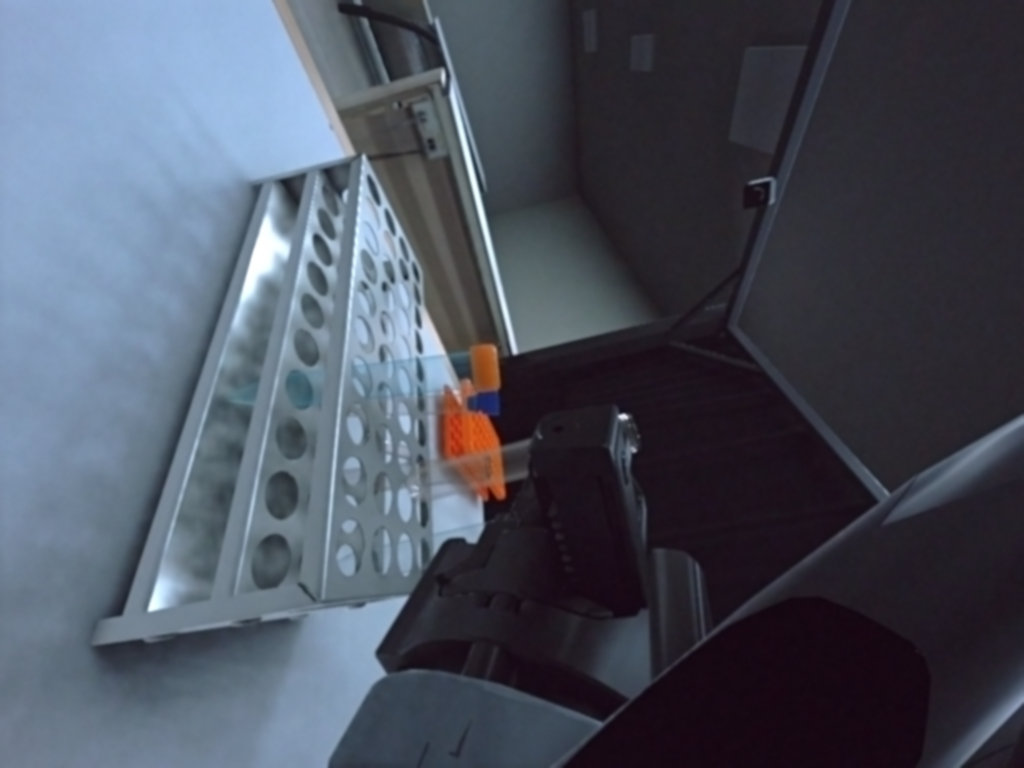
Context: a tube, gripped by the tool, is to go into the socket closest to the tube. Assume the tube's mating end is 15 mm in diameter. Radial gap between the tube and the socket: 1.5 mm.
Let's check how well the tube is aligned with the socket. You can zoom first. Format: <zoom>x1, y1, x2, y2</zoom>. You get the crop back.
<zoom>350, 410, 550, 610</zoom>
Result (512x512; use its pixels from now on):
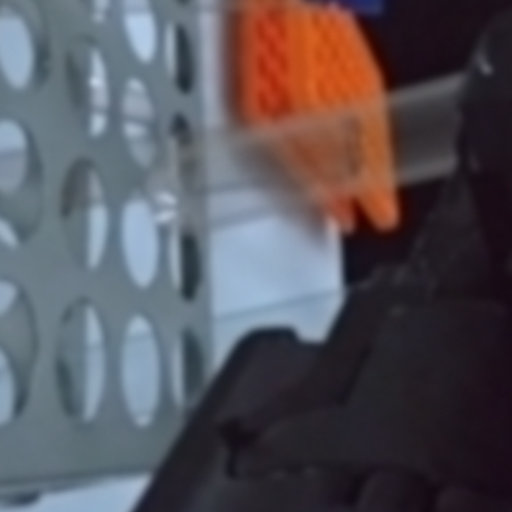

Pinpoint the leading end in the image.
(150,199)

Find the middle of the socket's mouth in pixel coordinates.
(86,213)

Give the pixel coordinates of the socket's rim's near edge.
(60,217)

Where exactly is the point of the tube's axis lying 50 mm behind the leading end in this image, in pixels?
(428,130)

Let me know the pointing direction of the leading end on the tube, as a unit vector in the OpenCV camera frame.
[-0.96, 0.27, 0.13]

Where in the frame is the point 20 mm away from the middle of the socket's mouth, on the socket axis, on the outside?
(198,192)

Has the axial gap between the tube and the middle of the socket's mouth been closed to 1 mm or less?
No

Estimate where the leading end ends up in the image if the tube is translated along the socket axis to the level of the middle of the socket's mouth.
(91,210)

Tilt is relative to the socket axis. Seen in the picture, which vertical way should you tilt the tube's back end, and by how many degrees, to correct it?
Down, 3°

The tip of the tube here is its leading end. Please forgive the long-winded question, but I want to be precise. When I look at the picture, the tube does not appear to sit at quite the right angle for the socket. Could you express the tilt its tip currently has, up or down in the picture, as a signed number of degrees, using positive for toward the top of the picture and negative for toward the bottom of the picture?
-3°

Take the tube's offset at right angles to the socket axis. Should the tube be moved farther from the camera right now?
No

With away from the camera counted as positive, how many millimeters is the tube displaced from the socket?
2 mm

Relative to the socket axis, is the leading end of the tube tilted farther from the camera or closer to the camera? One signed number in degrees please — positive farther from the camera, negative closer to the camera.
4

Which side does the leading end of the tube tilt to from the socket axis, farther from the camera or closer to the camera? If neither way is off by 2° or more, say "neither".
Farther
